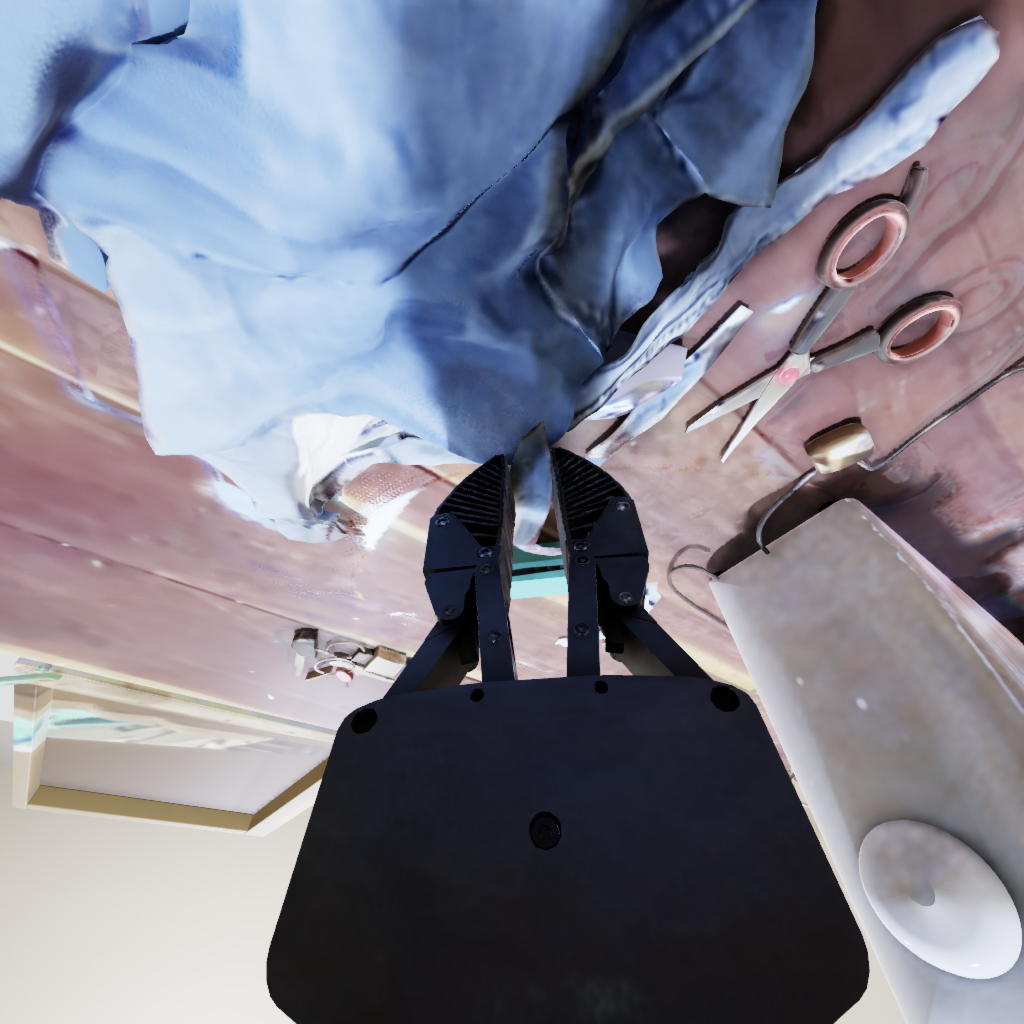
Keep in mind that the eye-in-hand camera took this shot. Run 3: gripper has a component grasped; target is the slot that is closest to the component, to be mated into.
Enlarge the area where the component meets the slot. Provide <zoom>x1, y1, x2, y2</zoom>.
<zoom>430, 370, 660, 600</zoom>
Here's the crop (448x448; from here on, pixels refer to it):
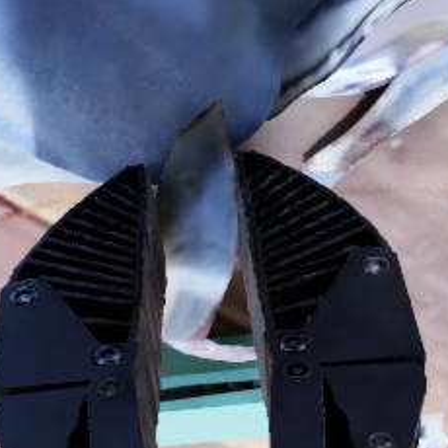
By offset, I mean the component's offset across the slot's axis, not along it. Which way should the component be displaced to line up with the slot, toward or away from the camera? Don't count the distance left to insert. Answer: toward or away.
toward
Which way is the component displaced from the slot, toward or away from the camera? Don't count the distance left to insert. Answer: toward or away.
away
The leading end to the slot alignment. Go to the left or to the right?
left
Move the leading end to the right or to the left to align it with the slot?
left
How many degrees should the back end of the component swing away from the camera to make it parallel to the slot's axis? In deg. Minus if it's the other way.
2
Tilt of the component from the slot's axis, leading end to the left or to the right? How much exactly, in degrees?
1 degree left
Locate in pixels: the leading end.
(244, 359)
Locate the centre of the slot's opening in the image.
(203, 389)
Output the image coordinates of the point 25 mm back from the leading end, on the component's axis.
(239, 327)
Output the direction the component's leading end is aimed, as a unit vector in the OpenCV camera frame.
[0.15, 0.47, 0.87]
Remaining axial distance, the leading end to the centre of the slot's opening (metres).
0.0015 m
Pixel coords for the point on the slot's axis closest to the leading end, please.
(202, 387)
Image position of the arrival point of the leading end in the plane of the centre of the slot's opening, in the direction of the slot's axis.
(245, 361)
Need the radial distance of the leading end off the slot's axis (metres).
0.0167
